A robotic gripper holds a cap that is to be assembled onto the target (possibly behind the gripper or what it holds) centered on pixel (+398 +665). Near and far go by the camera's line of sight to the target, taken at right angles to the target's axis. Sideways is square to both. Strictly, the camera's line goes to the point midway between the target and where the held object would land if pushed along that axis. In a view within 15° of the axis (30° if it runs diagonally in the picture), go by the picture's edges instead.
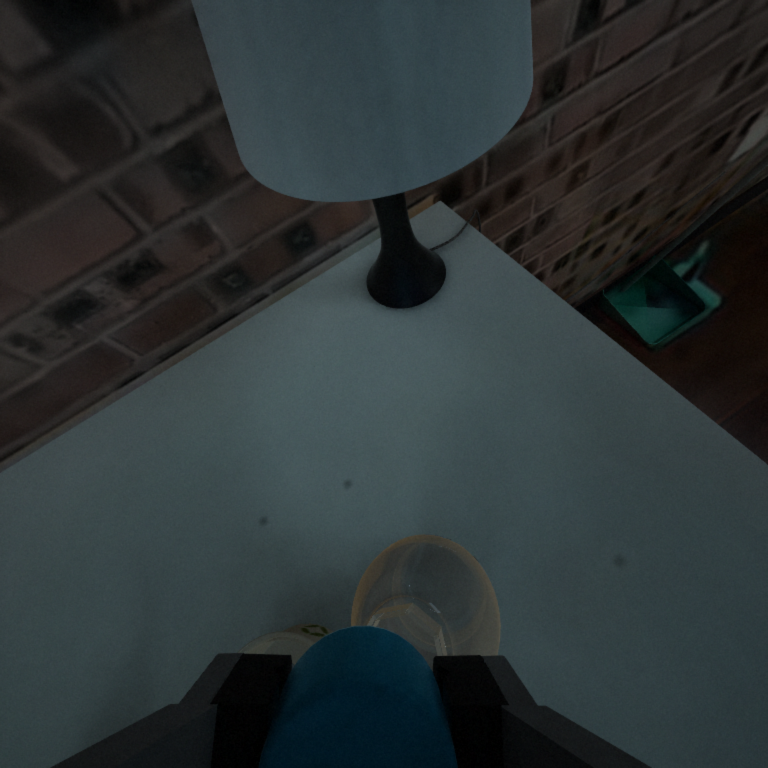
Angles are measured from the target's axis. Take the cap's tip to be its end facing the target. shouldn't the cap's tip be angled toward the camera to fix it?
no
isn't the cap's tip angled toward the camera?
yes
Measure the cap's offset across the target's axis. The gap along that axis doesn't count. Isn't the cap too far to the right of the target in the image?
No
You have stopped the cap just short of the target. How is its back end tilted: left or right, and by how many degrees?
Right, 22°
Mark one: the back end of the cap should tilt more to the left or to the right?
left
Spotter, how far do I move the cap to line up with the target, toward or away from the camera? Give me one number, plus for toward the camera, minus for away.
+1.8 mm
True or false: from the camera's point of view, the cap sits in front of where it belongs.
False
